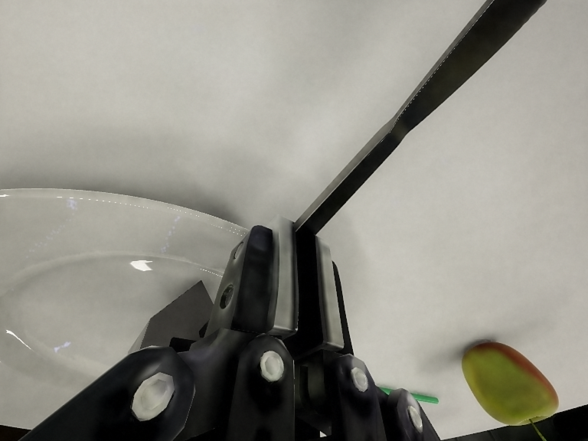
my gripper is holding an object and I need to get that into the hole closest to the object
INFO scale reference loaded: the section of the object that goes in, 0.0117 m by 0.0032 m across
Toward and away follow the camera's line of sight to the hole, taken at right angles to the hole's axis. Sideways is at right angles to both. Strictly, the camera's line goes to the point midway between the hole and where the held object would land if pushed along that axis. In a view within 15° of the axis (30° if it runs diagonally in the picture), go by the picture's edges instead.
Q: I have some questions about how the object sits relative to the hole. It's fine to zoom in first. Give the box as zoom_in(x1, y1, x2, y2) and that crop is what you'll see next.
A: zoom_in(150, 250, 270, 370)
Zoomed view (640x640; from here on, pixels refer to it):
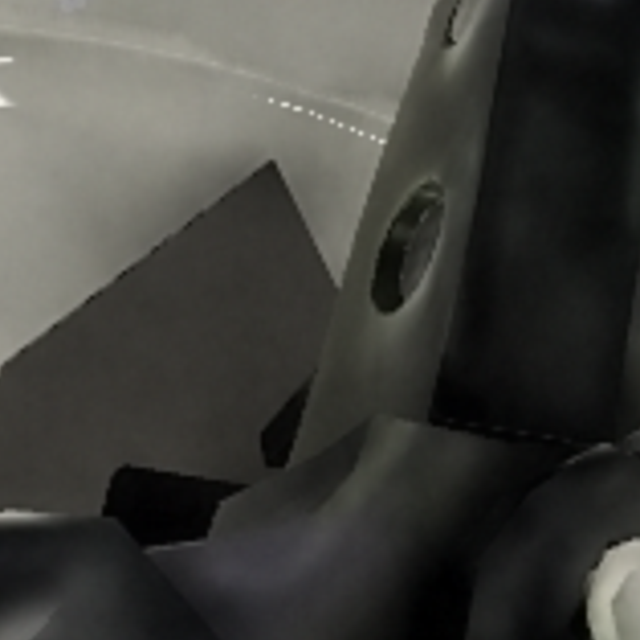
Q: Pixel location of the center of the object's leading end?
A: (317, 442)
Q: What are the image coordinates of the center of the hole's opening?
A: (203, 527)
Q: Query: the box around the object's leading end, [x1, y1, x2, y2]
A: [252, 413, 379, 473]
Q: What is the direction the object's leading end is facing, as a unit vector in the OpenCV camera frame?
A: [-0.59, 0.69, 0.43]
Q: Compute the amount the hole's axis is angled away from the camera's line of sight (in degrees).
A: 30
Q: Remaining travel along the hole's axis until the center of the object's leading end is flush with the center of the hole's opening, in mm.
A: 4.2 mm
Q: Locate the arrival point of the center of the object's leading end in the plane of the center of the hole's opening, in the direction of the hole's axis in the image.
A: (296, 465)
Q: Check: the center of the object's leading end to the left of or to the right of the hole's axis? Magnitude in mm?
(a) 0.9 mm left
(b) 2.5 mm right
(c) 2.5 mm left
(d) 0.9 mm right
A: b
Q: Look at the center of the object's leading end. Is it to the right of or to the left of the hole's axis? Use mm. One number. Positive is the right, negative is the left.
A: 2.5
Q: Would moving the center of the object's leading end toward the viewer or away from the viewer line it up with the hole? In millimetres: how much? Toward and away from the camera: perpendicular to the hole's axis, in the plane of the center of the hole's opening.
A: 9.3 mm toward
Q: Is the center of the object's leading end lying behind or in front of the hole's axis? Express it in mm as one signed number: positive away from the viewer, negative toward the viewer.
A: 9.3
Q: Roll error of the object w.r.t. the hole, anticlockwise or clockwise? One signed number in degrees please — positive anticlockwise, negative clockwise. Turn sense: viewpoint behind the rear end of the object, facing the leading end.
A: 22
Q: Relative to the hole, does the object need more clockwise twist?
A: Yes.
